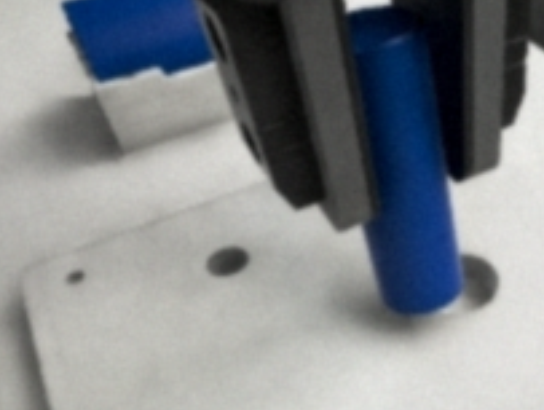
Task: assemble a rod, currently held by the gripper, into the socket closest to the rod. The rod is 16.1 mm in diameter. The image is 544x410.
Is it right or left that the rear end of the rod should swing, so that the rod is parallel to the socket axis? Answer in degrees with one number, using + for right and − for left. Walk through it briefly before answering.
Lower end at (421, 287)
30 mm back along its center line: (392, 147)
If it were straight, that would be at (406, 153)
The difference has a component of 14.5 px left
At about 6.27 px/mm, that's 14.5 / 6.27 = 2.3 mm
Its rear end leans asin(2.3 / 30) = 4° that way, so its lower end points right
Answer: 4

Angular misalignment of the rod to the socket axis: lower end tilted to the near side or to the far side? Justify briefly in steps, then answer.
If it were straight, the rod would be seen about 45° from end-on
It's seen about 50° from end-on
Its rear end leans 50 - 45 = 5° to the far side, so its lower end points to the near side
Answer: near side

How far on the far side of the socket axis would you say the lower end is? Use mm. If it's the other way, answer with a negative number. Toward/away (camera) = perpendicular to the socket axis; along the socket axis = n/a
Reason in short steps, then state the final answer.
Lower end at (421, 287), socket at (455, 281)
Gap along the axis ≈ 5.6 mm
Pushed straight in, it lands at (424, 307)
Its miss has a component of 23.3 px to the near side
Scale that way ≈ 3.57 px/mm
Offset = 23.3 / 3.57 = 6.5 mm
Answer: -6.5
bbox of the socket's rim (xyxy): [413, 253, 498, 312]
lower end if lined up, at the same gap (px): (454, 261)
